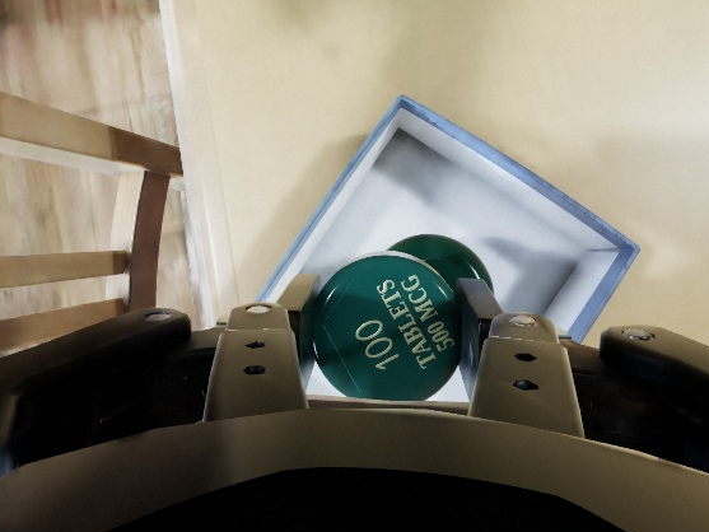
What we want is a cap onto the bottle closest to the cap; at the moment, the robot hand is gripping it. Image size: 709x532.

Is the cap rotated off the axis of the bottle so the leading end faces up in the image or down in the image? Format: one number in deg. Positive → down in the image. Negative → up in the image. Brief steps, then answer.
Leading end at (386, 319)
10 mm back along its center line: (386, 327)
If it were straight, that would be at (387, 323)
The difference has a component of 3.4 px down in the image
At about 3.78 px/mm, that's 3.4 / 3.78 = 0.9 mm
Its tail end leans asin(0.9 / 10) = 5° that way, so its leading end points up in the image
Answer: -5
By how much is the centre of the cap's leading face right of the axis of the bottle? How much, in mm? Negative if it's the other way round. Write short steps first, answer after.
Leading end at (386, 319), bottle at (435, 304)
Gap along the axis ≈ 34.7 mm
Pushed straight on, it lands at (386, 307)
Its miss has a component of 49.4 px left
Scale that way ≈ 2.89 px/mm
Offset = 49.4 / 2.89 = 17.1 mm
Answer: -17.1
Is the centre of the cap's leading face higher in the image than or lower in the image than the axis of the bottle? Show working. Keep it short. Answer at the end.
Leading end at (386, 319), bottle at (435, 304)
Gap along the axis ≈ 34.7 mm
Pushed straight on, it lands at (386, 307)
Its miss has a component of 3.4 px down in the image
Scale that way ≈ 2.89 px/mm
Offset = 3.4 / 2.89 = 1.2 mm
Answer: lower
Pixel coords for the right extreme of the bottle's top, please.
(481, 304)
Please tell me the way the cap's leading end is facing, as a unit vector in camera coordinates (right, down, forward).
[0.10, -0.02, 0.99]
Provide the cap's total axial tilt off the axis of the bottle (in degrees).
5°
